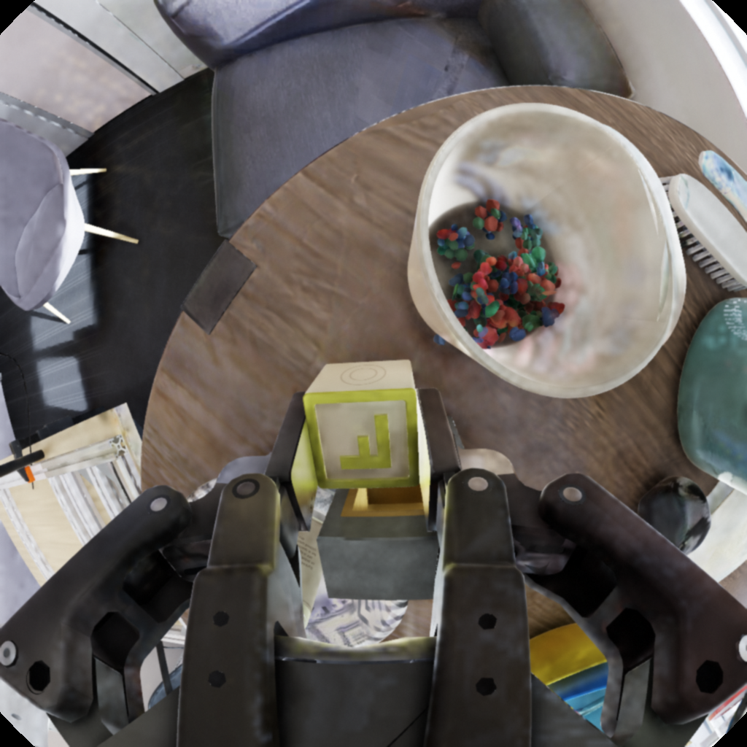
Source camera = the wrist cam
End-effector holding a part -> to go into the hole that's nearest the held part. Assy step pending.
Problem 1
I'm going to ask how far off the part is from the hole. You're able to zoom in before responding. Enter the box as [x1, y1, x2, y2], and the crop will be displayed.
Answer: [210, 300, 520, 610]
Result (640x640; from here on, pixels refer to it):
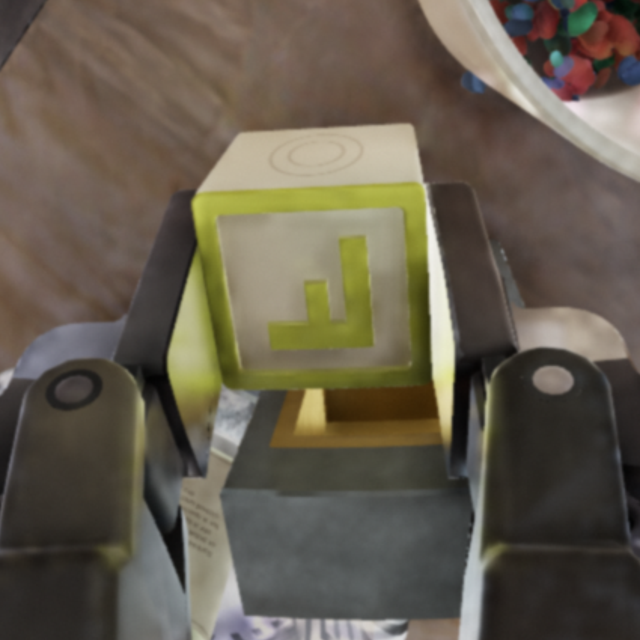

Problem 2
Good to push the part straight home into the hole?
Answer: No. Swing the part's tail end 6° away from the camera, pivoting on its leading end. Shift the part 1.0 cm right and 0.3 cm away from the camera. Then push it straight in.

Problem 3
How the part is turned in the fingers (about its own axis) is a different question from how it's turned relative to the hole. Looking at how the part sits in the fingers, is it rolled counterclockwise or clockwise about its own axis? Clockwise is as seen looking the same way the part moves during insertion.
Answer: Clockwise

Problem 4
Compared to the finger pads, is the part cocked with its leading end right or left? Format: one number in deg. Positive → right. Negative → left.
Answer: 1

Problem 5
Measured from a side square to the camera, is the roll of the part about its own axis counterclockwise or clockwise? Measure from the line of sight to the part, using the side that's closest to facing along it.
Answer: Clockwise

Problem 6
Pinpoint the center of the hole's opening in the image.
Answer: [397, 382]

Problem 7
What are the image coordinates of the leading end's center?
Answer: [333, 332]

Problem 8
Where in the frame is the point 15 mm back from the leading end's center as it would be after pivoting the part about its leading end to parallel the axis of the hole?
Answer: [326, 240]

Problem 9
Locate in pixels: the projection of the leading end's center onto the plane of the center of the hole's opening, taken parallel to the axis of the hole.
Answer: [338, 396]
